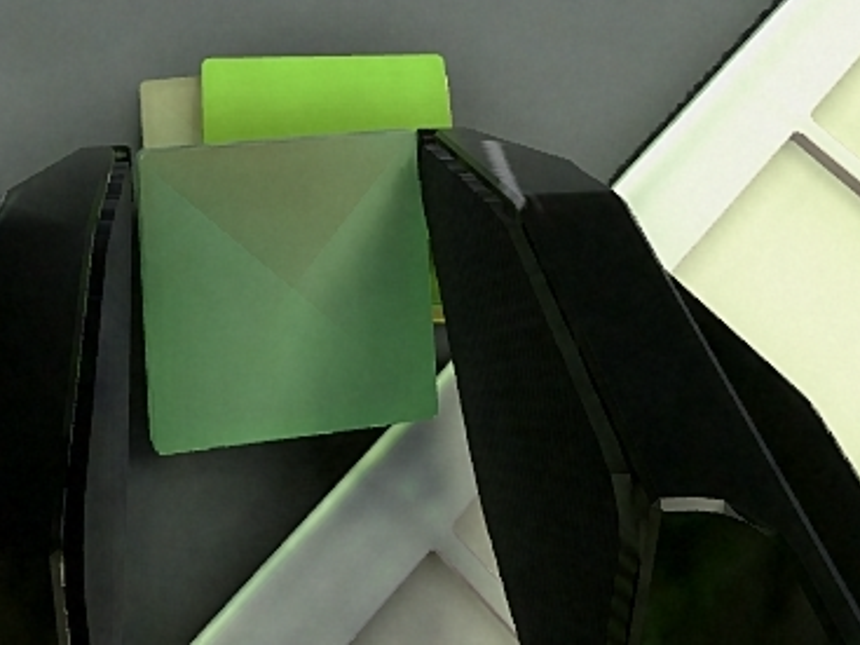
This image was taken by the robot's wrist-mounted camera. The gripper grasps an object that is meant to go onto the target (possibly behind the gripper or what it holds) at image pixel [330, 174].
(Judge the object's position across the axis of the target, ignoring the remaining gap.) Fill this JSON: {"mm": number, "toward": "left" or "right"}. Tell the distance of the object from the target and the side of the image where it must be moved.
{"mm": 6, "toward": "right"}
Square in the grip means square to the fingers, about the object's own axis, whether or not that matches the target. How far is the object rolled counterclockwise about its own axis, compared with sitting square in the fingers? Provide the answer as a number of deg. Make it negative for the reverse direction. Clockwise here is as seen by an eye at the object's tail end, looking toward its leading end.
+3
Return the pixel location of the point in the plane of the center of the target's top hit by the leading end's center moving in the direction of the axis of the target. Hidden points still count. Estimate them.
(278, 296)
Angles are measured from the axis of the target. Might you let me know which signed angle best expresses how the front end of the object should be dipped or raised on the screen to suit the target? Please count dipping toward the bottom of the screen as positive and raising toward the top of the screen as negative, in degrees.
+21°
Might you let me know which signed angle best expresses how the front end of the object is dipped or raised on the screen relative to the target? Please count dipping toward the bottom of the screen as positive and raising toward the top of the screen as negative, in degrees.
-21°
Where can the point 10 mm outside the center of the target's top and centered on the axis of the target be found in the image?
(339, 147)
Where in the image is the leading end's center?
(283, 280)
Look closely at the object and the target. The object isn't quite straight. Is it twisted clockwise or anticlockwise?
anticlockwise
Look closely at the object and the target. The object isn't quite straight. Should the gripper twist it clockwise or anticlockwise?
clockwise
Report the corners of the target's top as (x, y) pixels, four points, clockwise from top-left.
(200, 56), (445, 52), (472, 304), (203, 309)
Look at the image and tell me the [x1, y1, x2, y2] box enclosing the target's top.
[200, 52, 472, 309]
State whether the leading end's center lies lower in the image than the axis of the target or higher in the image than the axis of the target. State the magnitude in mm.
12 mm lower
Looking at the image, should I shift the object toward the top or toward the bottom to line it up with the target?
Shift it toward the top of the image.
